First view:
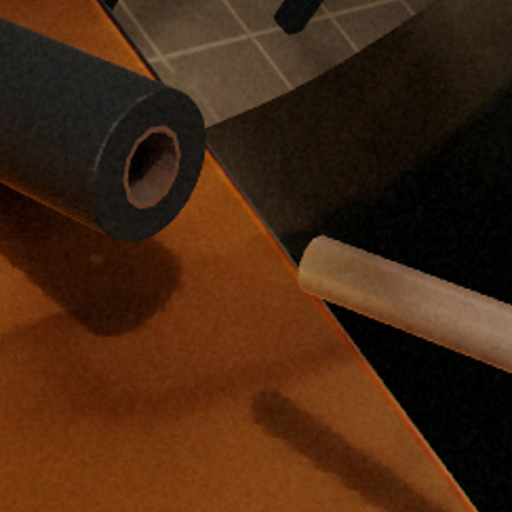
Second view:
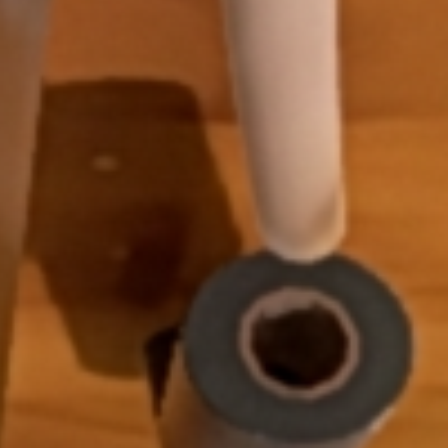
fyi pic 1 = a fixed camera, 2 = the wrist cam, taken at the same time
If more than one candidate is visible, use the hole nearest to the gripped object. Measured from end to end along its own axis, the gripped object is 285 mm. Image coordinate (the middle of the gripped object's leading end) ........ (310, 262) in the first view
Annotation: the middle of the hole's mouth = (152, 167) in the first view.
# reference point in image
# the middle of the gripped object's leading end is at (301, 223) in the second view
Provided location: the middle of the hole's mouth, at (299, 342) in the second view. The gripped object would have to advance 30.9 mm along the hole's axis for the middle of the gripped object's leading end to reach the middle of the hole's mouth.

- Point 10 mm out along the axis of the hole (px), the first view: (198, 188)
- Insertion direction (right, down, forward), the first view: [-0.77, -0.36, 0.52]
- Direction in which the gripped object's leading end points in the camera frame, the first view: [-0.85, -0.30, 0.42]
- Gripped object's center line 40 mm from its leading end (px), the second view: (287, 84)
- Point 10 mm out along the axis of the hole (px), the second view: (309, 320)
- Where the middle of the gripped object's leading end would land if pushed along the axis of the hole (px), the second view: (270, 302)
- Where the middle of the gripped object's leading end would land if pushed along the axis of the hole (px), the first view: (162, 193)
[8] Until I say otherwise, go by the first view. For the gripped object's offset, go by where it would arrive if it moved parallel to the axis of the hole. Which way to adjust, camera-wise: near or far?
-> Near.
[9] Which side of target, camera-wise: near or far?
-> Far.
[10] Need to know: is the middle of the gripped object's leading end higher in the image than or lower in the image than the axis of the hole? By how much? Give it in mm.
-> Lower, 3.1 mm
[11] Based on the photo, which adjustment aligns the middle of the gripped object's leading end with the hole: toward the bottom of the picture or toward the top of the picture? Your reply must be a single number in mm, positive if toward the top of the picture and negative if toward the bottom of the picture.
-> 3.1
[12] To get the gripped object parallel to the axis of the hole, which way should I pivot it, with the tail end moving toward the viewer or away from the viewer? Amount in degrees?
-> Toward, 7°
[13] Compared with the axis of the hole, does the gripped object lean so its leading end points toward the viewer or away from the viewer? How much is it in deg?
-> Toward, 7°
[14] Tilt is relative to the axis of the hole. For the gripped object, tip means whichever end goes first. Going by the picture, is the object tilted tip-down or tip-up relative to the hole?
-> tip-down
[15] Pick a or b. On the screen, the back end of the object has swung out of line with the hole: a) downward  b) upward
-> b
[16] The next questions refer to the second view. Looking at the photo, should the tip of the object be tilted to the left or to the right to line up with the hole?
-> To the left.
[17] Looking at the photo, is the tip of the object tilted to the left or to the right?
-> To the right.
